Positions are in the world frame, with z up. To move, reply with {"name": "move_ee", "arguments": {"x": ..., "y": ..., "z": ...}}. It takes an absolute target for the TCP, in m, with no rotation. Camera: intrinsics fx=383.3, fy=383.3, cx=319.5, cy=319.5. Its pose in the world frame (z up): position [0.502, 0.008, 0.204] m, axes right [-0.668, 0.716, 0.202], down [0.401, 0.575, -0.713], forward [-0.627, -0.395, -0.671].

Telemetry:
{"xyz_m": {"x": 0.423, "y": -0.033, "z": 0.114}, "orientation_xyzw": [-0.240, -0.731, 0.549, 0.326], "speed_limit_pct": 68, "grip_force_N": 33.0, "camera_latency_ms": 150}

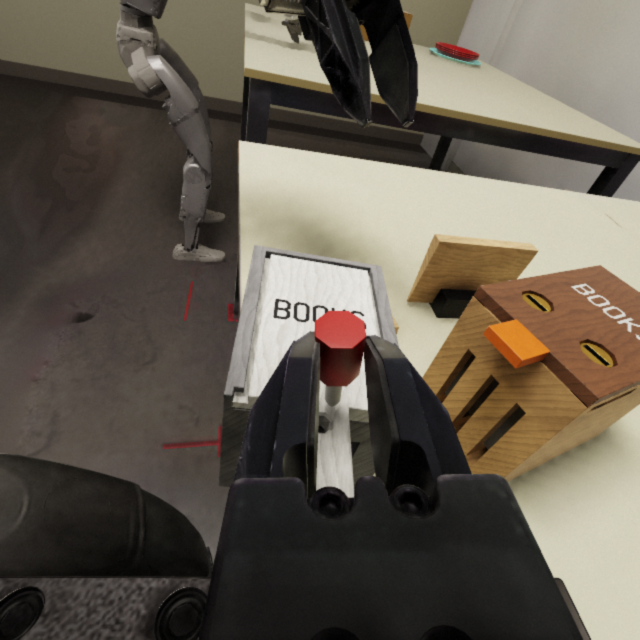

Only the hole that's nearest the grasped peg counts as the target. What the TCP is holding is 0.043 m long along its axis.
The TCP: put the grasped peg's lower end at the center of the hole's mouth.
{"name": "move_ee", "arguments": {"x": 0.430, "y": -0.031, "z": 0.111}}
